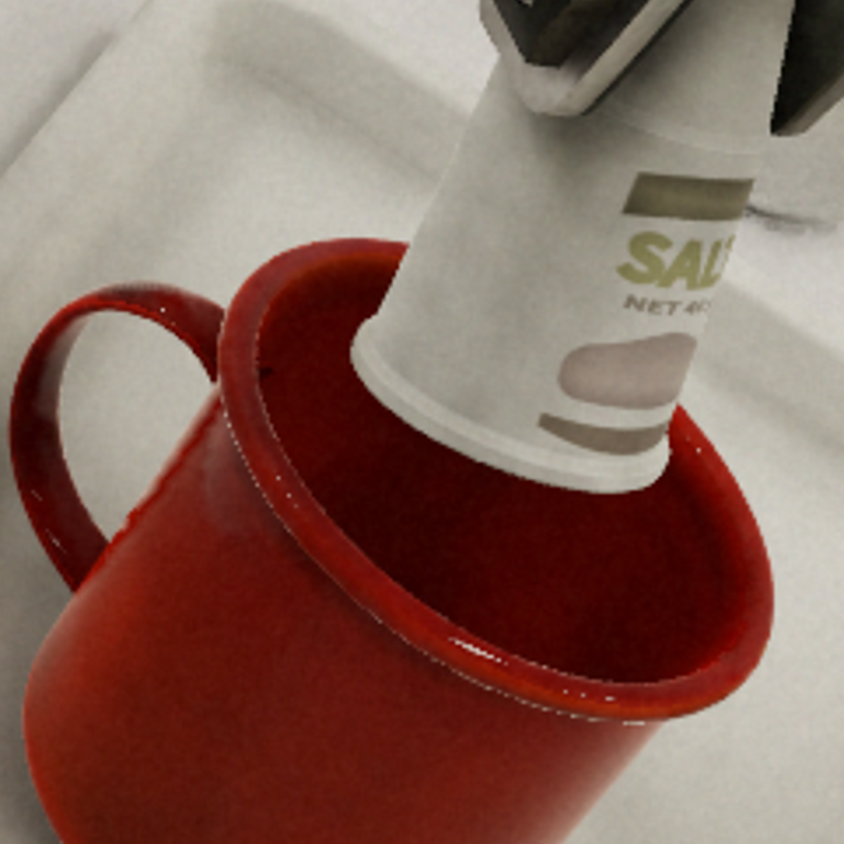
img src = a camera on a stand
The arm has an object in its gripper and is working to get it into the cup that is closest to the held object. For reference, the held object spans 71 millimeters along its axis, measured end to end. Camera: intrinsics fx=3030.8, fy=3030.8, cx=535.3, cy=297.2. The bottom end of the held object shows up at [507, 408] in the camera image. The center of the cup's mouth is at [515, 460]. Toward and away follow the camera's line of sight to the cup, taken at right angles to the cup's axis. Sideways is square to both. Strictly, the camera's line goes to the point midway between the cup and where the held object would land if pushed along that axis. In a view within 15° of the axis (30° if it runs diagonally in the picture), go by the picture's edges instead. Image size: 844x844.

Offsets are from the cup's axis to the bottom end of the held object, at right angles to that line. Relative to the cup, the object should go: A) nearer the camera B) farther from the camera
B
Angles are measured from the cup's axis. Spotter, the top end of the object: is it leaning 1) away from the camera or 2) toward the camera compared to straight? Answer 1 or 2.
1
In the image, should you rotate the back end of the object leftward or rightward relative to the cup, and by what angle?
Rightward, 13°
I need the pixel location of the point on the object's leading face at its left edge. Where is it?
[356, 339]
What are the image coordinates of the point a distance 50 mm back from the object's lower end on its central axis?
[644, 75]
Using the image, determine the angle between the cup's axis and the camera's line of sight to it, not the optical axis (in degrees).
58°
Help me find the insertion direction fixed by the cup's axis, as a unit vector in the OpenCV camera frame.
[-0.51, 0.71, 0.49]
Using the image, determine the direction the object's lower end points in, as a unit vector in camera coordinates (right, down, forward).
[-0.36, 0.88, 0.31]
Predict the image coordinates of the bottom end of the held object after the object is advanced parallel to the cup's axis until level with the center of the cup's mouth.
[451, 484]
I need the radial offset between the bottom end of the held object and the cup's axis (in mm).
16.0 mm
